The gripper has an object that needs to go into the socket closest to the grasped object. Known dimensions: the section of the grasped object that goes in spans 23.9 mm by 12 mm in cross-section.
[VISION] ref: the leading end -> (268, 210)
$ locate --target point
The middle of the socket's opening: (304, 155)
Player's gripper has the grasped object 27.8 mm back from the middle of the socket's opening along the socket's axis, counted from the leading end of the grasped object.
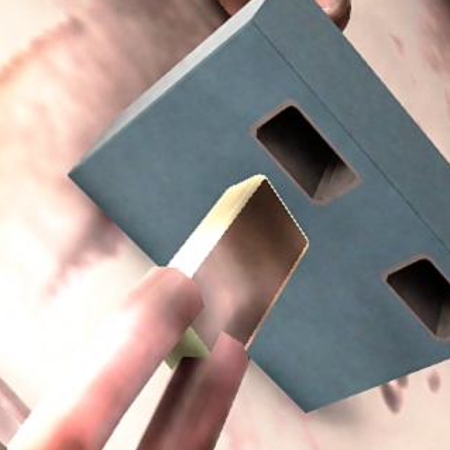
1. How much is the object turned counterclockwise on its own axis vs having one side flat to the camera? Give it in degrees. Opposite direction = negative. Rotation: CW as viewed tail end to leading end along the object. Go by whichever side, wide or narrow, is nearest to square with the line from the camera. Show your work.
Across its leading end, its midline runs from (244, 178) to (292, 241)
Square to the camera, that would run from (231, 190) to (305, 230)
So it's rolled about 31° clockwise
Answer: -31
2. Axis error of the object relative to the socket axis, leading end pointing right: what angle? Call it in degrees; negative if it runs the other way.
1
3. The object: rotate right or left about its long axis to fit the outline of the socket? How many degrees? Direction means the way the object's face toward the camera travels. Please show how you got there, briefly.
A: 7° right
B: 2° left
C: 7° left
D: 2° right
Across its leading end, its midline runs from (244, 178) to (292, 241)
Matched to the socket, that would run from (240, 180) to (295, 240)
So it's rolled about 7° right
Answer: C
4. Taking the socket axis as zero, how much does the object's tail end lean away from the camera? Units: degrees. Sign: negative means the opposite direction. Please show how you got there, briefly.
If it were straight, the object would be seen about 39° from end-on
It's seen about 41° from end-on
Its tail end leans 41 - 39 = 2° away from the camera, so its leading end points toward the camera
Answer: 2
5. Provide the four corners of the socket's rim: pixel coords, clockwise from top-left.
(251, 132), (292, 102), (358, 178), (316, 203)
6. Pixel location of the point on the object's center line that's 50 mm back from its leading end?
(190, 353)
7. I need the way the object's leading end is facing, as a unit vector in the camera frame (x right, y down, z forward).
[0.37, -0.64, 0.68]
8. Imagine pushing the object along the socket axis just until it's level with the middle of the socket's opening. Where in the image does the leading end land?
(298, 151)
